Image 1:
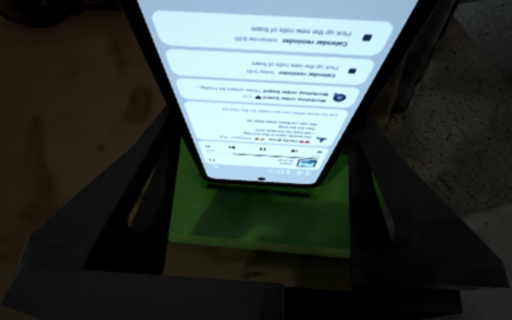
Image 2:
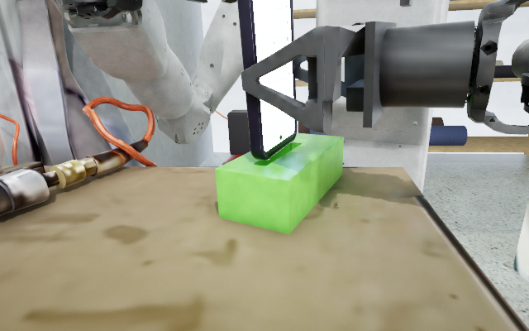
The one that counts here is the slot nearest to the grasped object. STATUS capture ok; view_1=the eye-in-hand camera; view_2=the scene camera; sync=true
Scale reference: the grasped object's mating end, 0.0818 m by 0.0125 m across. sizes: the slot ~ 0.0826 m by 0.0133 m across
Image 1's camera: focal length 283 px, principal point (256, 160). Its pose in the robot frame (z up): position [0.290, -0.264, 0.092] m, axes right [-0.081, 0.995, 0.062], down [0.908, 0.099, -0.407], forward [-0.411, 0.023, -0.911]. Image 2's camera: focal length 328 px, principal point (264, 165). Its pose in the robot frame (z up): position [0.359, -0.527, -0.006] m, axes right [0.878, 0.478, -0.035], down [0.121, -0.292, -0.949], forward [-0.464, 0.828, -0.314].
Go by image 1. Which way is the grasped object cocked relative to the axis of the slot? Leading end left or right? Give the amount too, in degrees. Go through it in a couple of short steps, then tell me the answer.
Leading end at (261, 179)
50 mm back along its center line: (263, 145)
If it were straight, that would be at (268, 146)
The difference has a component of 5.6 px left
At about 1.89 px/mm, that's 5.6 / 1.89 = 3.0 mm
Its upper end leans asin(3.0 / 50) = 3° that way, so its leading end points right
So: 3° right

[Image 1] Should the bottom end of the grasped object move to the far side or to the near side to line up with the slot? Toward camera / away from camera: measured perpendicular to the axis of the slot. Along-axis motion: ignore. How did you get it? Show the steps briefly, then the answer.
Image 1: leading end at (261, 179), slot at (260, 184)
Image 2: leading end at (276, 149), slot at (279, 152)
Let g be the gap along the axis, d the offset away from image 1's camera, and s the offset to the right in image 1
s ≈ -0.5 mm
In image 1 it looks 3.7 mm out along the axis: 0.34 g + 0.94 d = 3.7
In image 2 it looks 2.8 mm out along the axis: 0.96 g + 0.16 d + 0.23 s = 2.8
Solving: g = 2.5 mm, d = 3.0 mm
So: near side

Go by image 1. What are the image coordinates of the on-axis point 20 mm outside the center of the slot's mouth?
(263, 174)

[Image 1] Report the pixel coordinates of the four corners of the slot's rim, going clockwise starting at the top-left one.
(202, 169), (319, 181), (319, 199), (199, 187)

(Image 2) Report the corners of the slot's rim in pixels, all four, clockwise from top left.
(252, 164), (291, 142), (302, 143), (265, 166)

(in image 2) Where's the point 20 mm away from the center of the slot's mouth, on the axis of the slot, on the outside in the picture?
(279, 132)

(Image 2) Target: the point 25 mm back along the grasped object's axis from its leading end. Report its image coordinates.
(275, 124)

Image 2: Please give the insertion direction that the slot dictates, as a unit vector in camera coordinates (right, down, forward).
[0.03, 0.95, 0.31]

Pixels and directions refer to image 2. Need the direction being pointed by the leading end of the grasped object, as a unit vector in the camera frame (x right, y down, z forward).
[0.07, 0.93, 0.36]

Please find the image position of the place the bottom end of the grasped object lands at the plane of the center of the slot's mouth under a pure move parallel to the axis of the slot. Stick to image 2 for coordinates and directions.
(276, 152)

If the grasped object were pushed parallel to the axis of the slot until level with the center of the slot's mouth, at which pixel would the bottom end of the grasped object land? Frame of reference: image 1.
(261, 180)

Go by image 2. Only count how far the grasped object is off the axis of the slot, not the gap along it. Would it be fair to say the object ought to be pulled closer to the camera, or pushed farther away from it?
pulled

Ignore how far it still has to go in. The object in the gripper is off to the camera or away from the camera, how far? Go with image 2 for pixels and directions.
Away from the camera, 1.3 mm.
